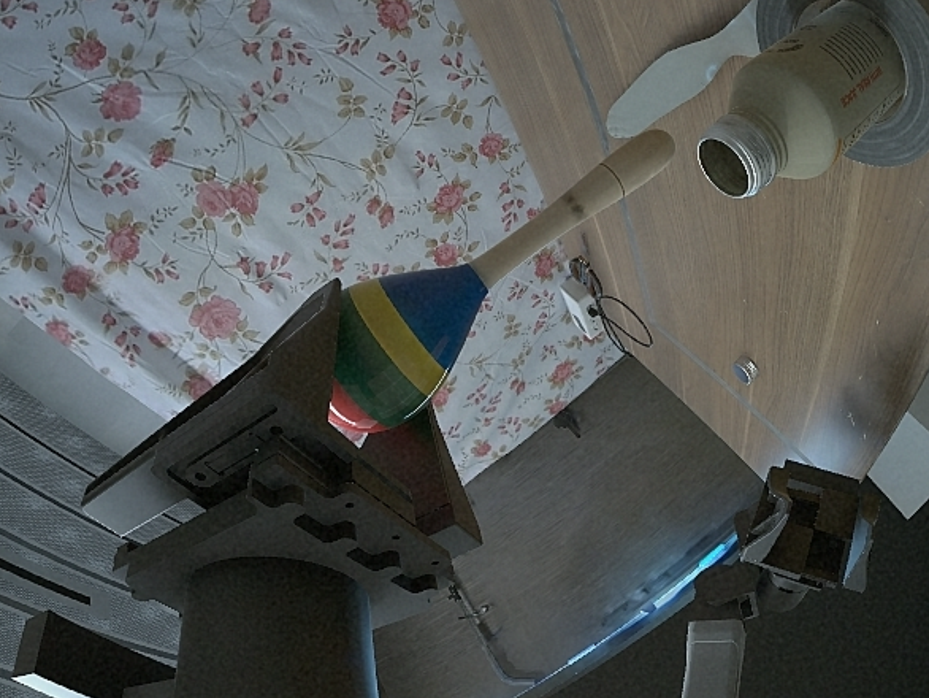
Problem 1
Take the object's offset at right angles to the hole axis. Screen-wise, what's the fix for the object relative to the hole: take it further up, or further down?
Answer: Take it further down on the screen.

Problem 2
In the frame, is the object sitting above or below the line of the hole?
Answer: Above

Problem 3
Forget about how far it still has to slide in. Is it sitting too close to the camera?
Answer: Yes

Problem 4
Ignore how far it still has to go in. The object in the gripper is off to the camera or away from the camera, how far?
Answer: To the camera, 11.4 mm.

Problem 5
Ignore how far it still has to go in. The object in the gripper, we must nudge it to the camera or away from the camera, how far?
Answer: Away from the camera, 11.4 mm.

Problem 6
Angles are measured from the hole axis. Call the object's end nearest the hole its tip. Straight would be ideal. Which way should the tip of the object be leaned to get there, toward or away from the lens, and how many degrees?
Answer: Away from the lens, 4°

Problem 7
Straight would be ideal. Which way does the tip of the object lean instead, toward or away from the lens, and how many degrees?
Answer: Toward the lens, 4°
